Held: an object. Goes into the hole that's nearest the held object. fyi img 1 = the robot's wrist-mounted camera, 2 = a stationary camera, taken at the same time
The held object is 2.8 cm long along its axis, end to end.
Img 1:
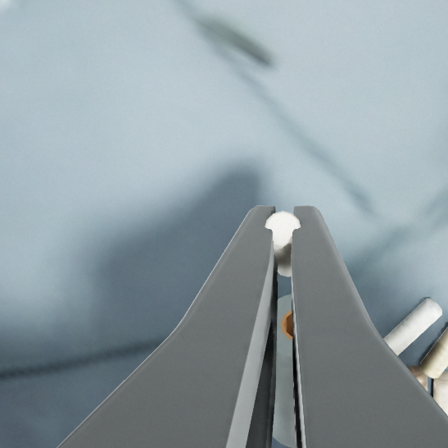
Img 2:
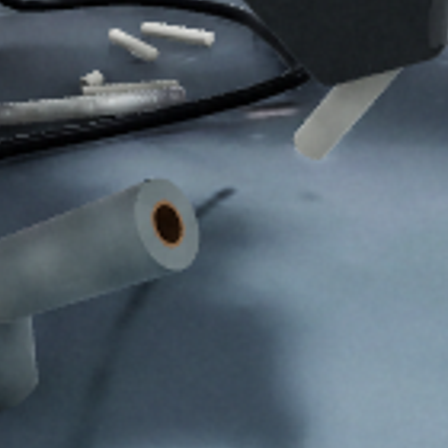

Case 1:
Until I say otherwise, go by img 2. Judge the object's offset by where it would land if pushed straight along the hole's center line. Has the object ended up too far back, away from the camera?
Yes
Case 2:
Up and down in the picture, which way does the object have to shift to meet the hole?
Down
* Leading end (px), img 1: (288, 262)
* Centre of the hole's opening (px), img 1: (300, 324)
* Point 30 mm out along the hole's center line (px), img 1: (301, 219)
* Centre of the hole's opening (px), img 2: (168, 223)
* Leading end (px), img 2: (307, 148)
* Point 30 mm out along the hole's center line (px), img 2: (363, 155)
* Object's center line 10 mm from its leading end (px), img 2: (358, 88)
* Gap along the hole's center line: 23 mm
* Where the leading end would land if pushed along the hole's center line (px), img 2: (166, 201)
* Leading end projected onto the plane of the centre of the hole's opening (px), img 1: (288, 338)
